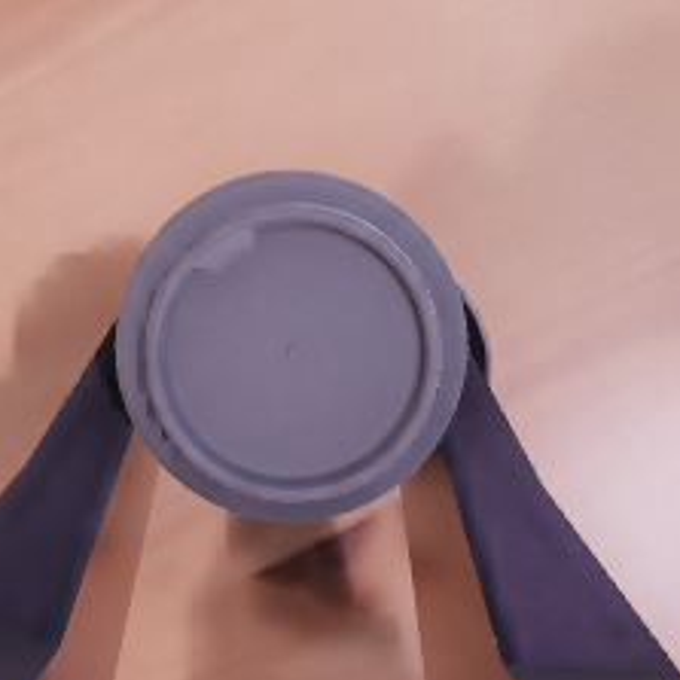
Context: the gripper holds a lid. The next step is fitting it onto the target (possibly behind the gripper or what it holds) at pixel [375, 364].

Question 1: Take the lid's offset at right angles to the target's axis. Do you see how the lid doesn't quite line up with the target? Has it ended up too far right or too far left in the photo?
It's ended up too far left.
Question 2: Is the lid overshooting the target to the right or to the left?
left
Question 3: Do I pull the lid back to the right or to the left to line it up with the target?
right
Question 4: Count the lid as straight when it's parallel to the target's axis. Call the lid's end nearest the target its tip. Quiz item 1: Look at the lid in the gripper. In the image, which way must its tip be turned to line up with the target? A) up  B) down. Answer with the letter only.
B
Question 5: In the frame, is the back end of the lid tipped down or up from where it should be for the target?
down
